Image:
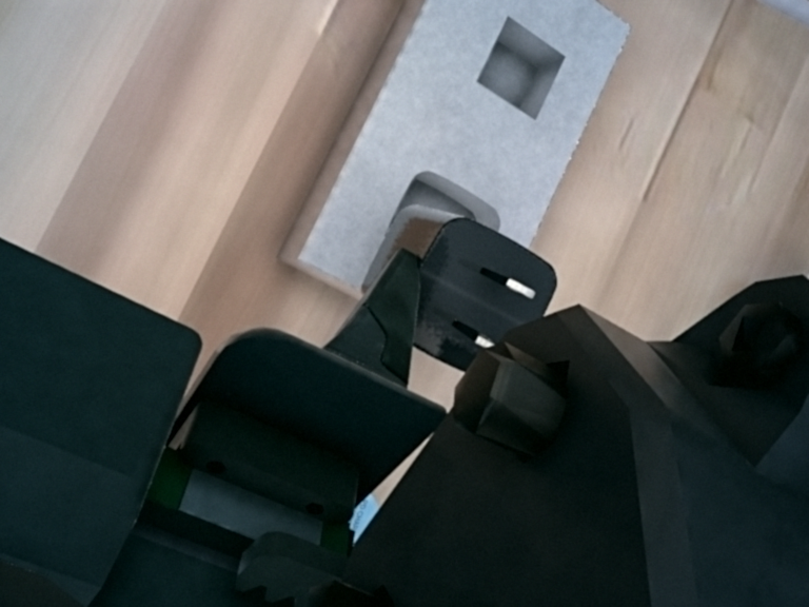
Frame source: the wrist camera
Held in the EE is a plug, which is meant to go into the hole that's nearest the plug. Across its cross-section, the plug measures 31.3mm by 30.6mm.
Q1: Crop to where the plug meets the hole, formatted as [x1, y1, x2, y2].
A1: [130, 40, 600, 510]
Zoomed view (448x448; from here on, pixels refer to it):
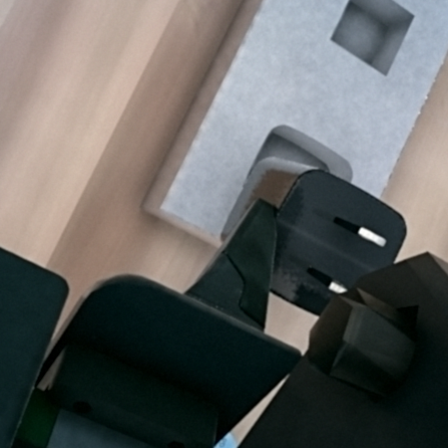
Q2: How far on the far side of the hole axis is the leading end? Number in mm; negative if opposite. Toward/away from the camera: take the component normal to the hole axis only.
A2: -16.1
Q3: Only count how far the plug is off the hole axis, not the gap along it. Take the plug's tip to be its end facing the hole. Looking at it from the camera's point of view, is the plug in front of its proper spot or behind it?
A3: front
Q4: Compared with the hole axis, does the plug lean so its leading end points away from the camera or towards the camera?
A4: away
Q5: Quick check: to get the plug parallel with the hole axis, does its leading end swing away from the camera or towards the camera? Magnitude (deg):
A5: towards, 5.1°
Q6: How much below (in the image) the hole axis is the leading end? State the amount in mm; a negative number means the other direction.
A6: 10.8
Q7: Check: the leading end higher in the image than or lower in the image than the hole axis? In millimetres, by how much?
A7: lower, 10.8 mm
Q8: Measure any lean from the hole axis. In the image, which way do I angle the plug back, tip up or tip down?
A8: Tip down
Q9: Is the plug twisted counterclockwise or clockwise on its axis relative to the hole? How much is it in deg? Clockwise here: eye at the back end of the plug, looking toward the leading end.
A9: counterclockwise, 0.3°
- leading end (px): (285,223)
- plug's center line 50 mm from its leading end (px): (351,260)
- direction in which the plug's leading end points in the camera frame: [-0.25, -0.19, 0.95]
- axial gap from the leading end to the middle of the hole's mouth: 30.4 mm
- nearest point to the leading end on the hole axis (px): (338,185)
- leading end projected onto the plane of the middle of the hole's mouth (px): (249,220)
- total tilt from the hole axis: 9.0°
